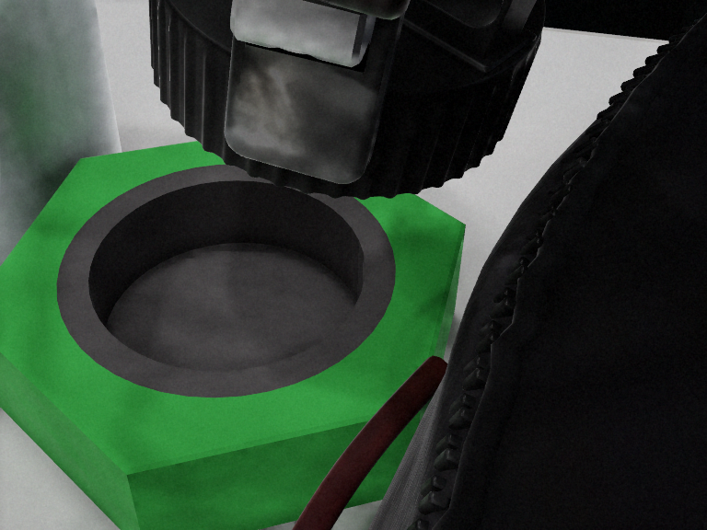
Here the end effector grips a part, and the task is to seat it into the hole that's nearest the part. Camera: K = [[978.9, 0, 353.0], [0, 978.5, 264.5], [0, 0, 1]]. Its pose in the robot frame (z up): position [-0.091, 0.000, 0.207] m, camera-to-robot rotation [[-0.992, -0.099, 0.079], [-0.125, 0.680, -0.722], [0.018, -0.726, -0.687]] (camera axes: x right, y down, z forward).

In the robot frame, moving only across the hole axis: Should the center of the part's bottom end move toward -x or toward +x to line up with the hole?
+x
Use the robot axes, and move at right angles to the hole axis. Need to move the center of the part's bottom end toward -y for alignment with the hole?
yes
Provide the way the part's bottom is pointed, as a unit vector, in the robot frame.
[0.15, -0.06, -0.99]
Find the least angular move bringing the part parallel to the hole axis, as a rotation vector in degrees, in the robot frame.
[4, 9, 0]
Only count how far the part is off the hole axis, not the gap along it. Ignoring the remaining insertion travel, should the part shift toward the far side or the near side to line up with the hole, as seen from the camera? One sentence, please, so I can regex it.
It should shift toward the far side.
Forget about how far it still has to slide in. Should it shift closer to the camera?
No
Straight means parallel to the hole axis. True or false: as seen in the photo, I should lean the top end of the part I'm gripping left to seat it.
True
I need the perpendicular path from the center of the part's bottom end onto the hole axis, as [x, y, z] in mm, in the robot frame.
[29.7, -18.3, 0.0]
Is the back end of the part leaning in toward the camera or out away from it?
toward
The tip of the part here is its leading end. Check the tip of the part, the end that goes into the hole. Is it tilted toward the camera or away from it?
Away from it
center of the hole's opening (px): [228, 266]
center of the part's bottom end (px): [334, 73]
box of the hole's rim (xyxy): [88, 181, 364, 370]
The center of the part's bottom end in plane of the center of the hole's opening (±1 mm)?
no
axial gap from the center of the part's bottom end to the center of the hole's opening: 71.6 mm
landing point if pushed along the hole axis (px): [333, 330]
